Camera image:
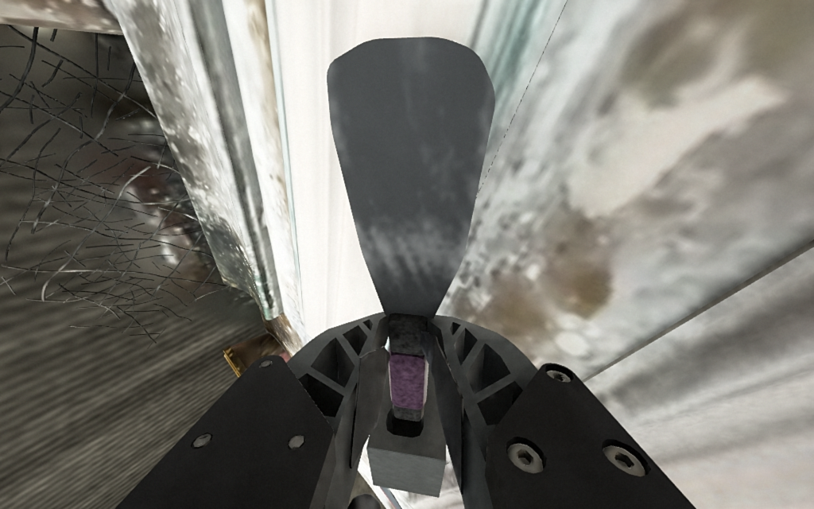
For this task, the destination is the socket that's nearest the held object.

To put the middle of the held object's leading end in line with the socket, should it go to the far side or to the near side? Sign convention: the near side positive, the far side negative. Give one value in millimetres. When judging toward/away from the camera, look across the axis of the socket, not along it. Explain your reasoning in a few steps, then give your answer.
Leading end at (408, 412), socket at (405, 421)
Gap along the axis ≈ 1.0 mm
Pushed straight in, it lands at (408, 413)
Its miss has a component of 7.8 px to the far side
Scale that way ≈ 1.79 px/mm
Offset = 7.8 / 1.79 = 4.4 mm
=> 4.4
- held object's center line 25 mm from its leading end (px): (408, 388)
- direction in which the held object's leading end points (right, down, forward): [0.00, 0.85, 0.53]
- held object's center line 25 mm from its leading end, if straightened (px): (408, 388)
